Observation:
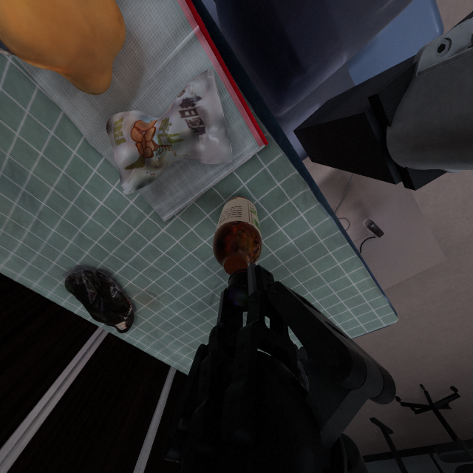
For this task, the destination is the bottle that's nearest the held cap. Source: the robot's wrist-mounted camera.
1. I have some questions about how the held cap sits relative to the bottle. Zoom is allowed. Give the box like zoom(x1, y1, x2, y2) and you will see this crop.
zoom(200, 230, 300, 330)
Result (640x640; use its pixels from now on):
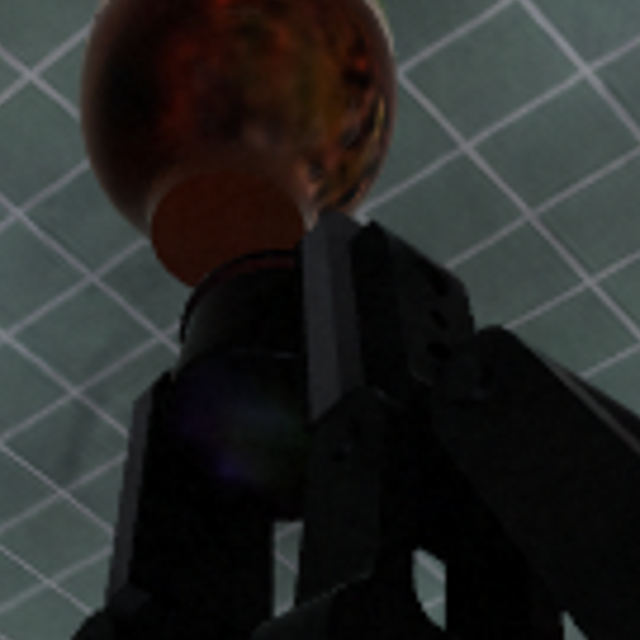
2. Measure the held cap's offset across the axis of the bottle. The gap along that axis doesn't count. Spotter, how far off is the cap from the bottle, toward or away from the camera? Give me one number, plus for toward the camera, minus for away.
-2.0 mm
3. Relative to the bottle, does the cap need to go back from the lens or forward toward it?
Forward toward the lens, 2.0 mm.
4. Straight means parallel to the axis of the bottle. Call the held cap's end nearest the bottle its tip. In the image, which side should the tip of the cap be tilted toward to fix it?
Left
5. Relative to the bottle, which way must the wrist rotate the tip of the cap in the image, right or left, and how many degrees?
Left, 8 degrees
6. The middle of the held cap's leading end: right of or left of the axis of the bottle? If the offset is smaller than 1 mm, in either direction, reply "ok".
right
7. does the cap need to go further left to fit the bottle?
yes
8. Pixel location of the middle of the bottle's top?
(228, 235)
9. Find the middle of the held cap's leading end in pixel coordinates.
(291, 343)
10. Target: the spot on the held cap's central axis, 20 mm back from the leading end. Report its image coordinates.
(271, 436)
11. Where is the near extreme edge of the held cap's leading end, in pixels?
(296, 248)
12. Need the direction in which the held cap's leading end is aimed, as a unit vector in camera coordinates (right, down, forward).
[0.18, -0.38, 0.91]
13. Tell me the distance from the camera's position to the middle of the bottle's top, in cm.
18.8 cm
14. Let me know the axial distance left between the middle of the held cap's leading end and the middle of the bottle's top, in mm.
22.7 mm
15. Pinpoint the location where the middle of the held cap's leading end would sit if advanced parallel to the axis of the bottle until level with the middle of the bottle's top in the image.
(290, 247)
